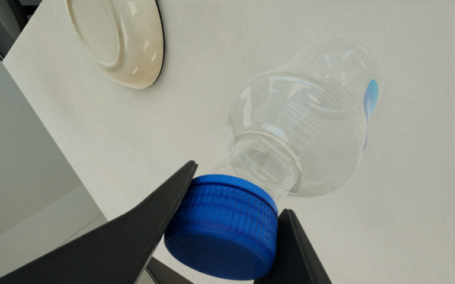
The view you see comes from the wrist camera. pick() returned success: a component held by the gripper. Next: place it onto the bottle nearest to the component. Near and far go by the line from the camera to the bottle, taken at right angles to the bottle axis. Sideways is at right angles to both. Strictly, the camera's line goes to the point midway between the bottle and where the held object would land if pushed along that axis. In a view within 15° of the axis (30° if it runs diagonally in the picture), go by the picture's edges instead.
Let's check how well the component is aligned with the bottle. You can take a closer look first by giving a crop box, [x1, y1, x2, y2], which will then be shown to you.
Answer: [170, 100, 340, 270]
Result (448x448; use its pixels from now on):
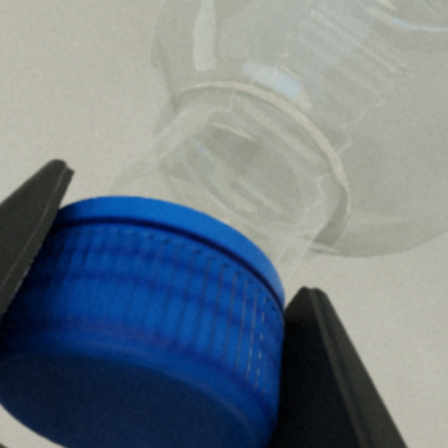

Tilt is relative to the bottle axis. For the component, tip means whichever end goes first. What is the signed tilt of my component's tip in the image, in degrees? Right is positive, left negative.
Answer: -23°

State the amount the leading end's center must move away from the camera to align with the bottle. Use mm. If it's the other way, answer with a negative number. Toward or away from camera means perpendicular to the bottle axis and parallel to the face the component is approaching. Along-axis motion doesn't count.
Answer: +0.4
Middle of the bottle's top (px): (185, 245)
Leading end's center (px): (152, 281)
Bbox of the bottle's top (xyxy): [107, 160, 277, 322]
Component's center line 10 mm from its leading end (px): (134, 359)
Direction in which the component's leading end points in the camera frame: [0.21, -0.64, 0.74]
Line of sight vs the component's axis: 58 deg
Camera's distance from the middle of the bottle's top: 7.9 cm
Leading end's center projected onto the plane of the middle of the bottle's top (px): (185, 242)
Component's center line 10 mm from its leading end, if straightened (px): (102, 342)
